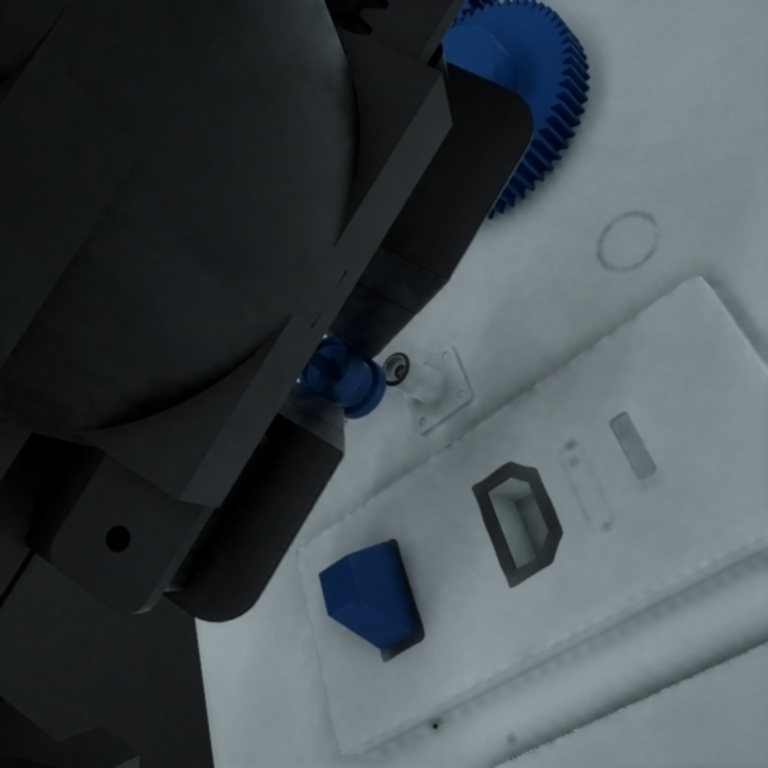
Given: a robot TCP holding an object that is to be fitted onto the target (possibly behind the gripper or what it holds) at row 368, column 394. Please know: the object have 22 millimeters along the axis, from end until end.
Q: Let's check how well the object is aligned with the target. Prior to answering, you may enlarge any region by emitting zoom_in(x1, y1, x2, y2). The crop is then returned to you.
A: zoom_in(280, 330, 450, 500)
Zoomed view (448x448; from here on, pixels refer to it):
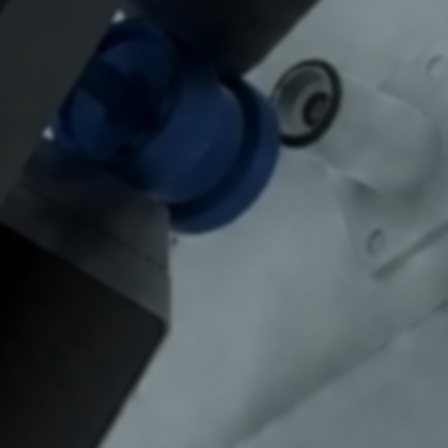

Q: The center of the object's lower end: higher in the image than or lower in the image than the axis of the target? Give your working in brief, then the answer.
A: Leading end at (211, 158), target at (300, 101)
Gap along the axis ≈ 5.6 mm
Pushed straight on, it lands at (253, 177)
Its miss has a component of 89.2 px toward the bottom of the picture
Scale that way ≈ 11.19 px/mm
Offset = 89.2 / 11.19 = 8.0 mm
So: Lower

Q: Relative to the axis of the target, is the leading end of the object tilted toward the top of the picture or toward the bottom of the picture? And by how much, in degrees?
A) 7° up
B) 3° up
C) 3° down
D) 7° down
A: D

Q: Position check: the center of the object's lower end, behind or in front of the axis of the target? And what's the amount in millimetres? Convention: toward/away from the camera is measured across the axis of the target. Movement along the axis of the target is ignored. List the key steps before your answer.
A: Leading end at (211, 158), target at (300, 101)
Gap along the axis ≈ 5.6 mm
Pushed straight on, it lands at (253, 177)
Its miss has a component of 9.8 px away from the viewer
Scale that way ≈ 7.78 px/mm
Offset = 9.8 / 7.78 = 1.3 mm
So: 1.3 mm behind

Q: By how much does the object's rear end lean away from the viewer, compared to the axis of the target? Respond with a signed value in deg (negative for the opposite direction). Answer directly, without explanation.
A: -7
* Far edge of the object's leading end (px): (156, 129)
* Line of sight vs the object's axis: 41°
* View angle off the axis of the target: 46°
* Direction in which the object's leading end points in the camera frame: [0.51, 0.38, 0.77]
